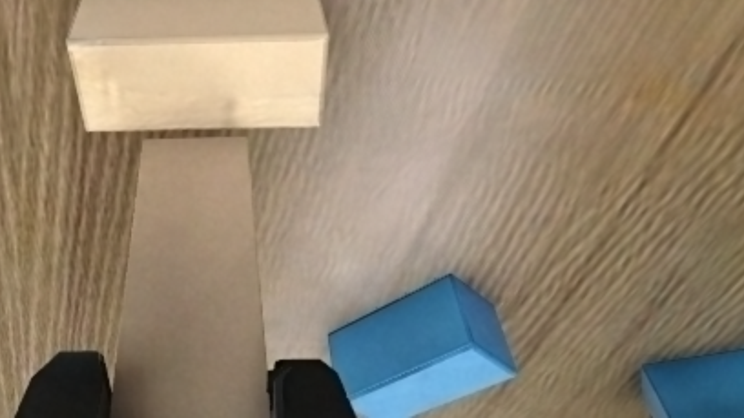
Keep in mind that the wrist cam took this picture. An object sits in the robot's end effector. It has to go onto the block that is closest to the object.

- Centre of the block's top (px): (198, 87)
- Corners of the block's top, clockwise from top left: (64, 42), (331, 34), (323, 129), (82, 134)
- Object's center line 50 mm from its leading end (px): (192, 320)
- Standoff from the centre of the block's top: 2.5 mm
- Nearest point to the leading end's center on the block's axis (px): (198, 94)
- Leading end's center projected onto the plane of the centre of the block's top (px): (196, 159)

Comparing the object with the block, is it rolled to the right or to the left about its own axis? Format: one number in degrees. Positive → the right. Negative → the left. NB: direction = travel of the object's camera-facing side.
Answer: -1

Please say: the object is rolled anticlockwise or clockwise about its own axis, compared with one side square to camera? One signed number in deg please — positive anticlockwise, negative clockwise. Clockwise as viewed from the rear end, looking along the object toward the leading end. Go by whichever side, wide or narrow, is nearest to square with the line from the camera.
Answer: +5

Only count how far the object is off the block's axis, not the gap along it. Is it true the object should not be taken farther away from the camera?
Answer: Yes

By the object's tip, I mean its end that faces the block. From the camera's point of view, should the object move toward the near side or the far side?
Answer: Toward the near side.

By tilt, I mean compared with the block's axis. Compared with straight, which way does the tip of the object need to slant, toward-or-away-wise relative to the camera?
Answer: Toward the camera

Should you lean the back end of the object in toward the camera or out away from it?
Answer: away
